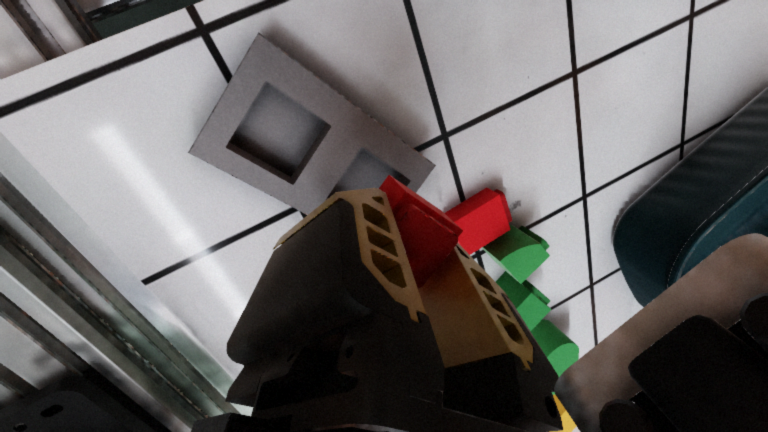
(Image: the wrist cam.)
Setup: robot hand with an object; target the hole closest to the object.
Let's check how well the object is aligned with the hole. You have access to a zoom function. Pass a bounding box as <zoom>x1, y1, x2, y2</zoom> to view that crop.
<zoom>280, 110, 490, 320</zoom>
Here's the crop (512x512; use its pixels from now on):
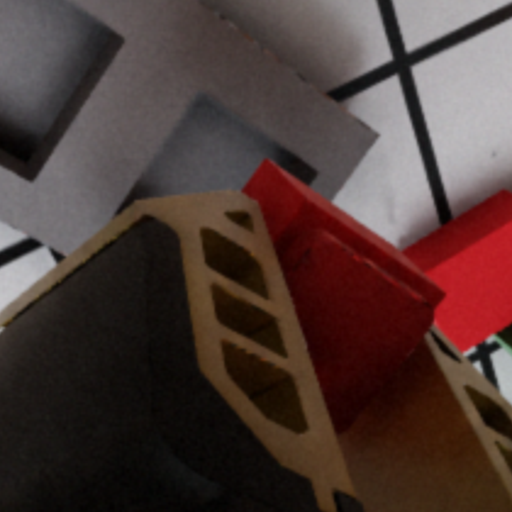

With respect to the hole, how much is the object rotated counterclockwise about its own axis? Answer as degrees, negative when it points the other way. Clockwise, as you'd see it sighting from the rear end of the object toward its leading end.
-1

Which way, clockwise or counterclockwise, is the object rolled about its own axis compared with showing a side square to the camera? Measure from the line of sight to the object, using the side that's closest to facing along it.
Counterclockwise

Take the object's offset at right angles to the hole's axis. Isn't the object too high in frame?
Yes

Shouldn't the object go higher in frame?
No

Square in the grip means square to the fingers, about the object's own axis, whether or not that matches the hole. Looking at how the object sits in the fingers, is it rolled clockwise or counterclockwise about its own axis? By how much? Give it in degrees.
0 deg
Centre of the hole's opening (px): x=216, y=197
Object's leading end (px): x=278, y=276
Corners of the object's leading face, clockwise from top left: x=265, y=156, x=395, y=246, x=290, y=380, x=154, y=308
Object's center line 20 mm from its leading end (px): x=321, y=332
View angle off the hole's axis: 25 deg
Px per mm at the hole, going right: 4.2
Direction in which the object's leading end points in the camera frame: [-0.30, -0.41, 0.86]
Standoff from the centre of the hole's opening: 54.4 mm
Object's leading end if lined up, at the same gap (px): x=301, y=298
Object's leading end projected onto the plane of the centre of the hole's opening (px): x=197, y=179
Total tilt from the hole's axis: 2 deg
